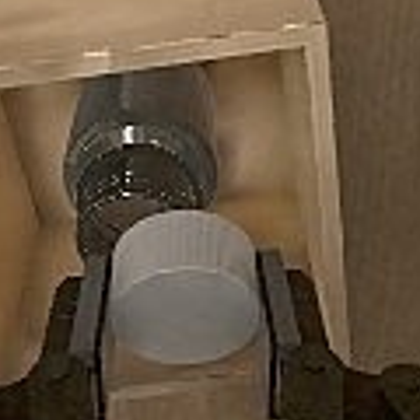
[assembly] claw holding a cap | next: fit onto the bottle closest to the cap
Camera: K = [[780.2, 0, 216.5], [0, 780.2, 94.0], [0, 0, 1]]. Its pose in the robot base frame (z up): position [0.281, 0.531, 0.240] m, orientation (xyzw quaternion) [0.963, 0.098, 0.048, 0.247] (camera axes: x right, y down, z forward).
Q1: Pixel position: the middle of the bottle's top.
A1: (136, 242)
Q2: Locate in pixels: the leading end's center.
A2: (184, 260)
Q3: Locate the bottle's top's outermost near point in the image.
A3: (137, 191)
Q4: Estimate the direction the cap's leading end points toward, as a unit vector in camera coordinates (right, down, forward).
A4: [-0.05, -0.60, 0.80]
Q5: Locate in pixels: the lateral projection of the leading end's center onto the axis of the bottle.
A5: (135, 260)
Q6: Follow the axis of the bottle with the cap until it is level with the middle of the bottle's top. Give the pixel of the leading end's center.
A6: (184, 242)
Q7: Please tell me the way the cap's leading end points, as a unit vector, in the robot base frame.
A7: [-0.03, 0.13, -0.99]
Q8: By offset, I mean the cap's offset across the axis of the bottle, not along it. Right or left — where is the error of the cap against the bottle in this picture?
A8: Right
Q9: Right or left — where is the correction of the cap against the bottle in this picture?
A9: Left
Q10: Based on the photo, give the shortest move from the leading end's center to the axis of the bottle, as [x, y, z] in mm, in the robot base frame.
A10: [-12.4, -2.3, 0.0]
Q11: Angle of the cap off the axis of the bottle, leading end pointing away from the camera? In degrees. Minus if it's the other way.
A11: -8
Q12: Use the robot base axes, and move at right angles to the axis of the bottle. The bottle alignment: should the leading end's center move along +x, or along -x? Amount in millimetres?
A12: 12.4 mm -x
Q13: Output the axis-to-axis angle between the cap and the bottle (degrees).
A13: 8
